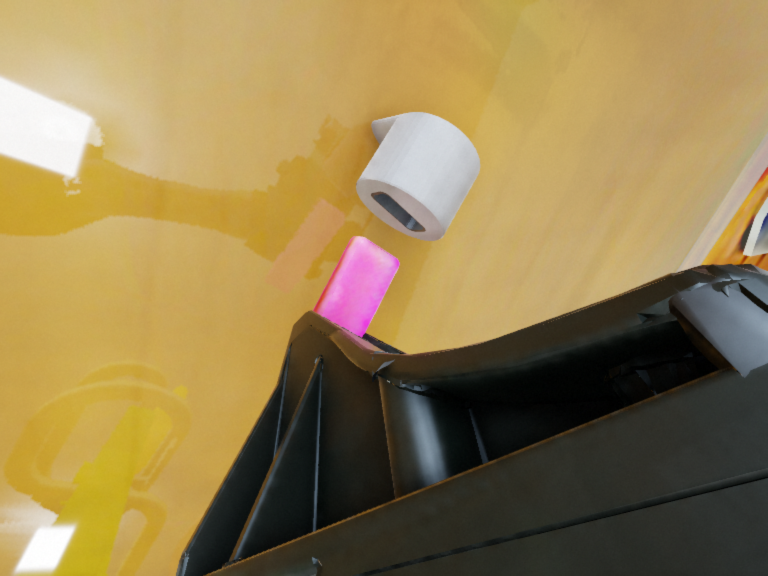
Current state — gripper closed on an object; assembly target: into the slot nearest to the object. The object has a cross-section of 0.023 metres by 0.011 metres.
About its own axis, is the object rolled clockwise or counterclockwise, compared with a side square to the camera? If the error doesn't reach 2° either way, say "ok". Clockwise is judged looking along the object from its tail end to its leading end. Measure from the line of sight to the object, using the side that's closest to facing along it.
Clockwise

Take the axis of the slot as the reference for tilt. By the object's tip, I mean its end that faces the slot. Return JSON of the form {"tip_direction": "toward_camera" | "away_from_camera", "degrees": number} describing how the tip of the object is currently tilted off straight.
{"tip_direction": "toward_camera", "degrees": 4}

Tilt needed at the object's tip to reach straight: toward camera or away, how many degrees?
Away, 4°

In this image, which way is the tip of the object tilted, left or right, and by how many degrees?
Left, 3 degrees

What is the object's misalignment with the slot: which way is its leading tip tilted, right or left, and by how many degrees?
Left, 3 degrees

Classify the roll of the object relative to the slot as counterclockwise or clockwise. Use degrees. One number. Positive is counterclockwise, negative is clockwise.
-2
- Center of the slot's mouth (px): (398, 213)
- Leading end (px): (378, 247)
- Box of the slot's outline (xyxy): [371, 192, 425, 229]
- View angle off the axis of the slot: 69°
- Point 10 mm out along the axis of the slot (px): (386, 233)
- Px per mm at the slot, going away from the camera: 0.9
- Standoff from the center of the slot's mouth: 16.4 mm
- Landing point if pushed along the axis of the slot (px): (397, 215)
